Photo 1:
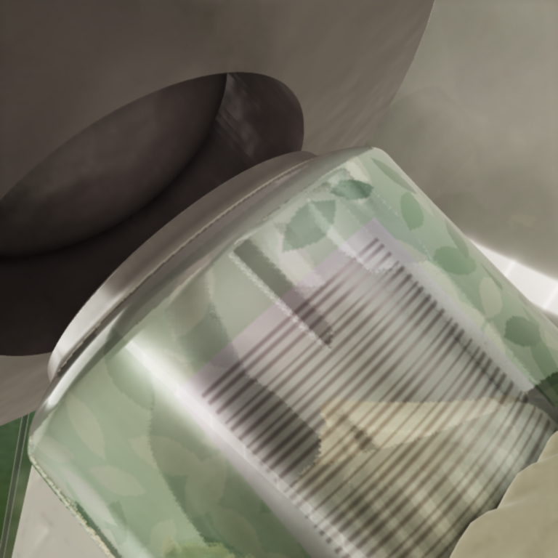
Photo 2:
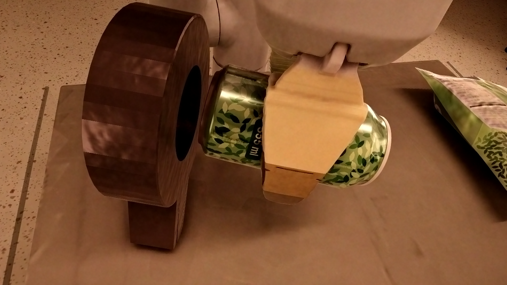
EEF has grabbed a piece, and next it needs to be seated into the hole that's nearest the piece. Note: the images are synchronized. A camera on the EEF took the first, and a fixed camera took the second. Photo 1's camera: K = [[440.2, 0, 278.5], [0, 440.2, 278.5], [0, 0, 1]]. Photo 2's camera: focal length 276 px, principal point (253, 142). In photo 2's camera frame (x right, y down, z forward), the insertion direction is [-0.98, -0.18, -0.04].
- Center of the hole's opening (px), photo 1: (162, 236)
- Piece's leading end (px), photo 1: (195, 269)
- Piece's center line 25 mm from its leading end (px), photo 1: (301, 388)
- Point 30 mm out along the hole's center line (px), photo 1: (268, 368)
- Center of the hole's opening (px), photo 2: (190, 114)
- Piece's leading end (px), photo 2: (207, 107)
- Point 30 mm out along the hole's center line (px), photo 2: (232, 122)
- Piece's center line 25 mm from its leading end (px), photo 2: (242, 116)
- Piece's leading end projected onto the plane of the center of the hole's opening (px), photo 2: (191, 104)
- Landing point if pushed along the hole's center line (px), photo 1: (155, 219)
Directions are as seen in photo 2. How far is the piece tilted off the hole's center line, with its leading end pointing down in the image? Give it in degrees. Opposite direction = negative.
-4
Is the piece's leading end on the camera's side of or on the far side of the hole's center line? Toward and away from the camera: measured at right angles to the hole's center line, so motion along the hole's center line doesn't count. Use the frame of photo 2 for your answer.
Camera's side
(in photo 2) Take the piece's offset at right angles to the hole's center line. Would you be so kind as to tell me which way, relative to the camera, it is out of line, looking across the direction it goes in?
Toward the camera
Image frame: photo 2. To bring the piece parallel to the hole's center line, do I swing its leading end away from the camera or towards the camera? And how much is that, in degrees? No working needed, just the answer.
4 deg away
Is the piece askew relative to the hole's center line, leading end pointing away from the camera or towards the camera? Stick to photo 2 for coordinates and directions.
Towards
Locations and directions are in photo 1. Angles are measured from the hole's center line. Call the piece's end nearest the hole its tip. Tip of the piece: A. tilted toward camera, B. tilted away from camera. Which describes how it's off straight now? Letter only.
A
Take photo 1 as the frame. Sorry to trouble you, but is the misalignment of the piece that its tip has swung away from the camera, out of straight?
No
